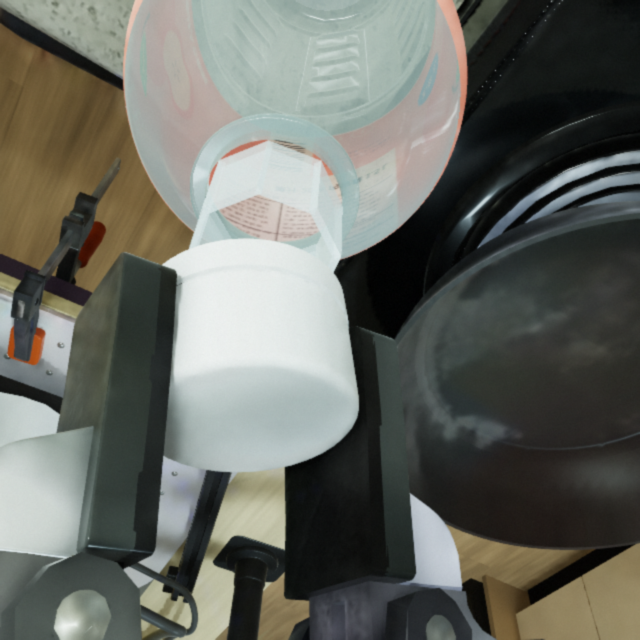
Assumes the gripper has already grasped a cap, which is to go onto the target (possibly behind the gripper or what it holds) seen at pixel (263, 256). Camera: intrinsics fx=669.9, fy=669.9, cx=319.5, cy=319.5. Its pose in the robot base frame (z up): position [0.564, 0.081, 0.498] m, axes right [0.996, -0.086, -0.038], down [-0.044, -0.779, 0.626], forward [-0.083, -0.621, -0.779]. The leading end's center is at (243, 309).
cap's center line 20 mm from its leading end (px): (247, 422)
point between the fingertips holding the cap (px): (240, 323)
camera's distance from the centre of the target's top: 11.3 cm
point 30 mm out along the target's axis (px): (240, 381)
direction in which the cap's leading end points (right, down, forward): [-0.10, -0.77, 0.63]
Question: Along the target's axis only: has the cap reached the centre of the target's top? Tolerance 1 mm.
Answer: no
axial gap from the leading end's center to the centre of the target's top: 13 mm
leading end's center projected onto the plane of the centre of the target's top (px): (253, 263)
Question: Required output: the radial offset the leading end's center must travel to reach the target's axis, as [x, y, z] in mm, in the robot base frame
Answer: [2.0, 1.4, 0.0]
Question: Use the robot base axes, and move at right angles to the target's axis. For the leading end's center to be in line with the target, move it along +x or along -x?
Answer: +x
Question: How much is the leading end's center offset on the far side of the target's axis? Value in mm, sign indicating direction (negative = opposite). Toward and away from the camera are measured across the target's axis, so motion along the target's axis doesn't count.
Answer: 2
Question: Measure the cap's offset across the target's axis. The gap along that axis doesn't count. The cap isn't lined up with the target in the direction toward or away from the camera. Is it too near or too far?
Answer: Too far
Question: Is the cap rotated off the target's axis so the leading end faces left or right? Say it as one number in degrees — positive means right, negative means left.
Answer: -10
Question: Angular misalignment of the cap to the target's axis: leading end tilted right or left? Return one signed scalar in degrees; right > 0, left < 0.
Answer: -10
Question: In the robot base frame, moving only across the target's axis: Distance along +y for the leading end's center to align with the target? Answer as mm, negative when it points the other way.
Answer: 1
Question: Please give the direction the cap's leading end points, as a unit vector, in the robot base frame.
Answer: [-0.12, 0.22, -0.97]
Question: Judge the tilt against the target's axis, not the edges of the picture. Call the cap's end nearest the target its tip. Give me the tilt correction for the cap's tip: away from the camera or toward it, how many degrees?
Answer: Away from the camera, 10°
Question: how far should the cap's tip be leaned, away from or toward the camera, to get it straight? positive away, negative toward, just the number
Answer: +10°
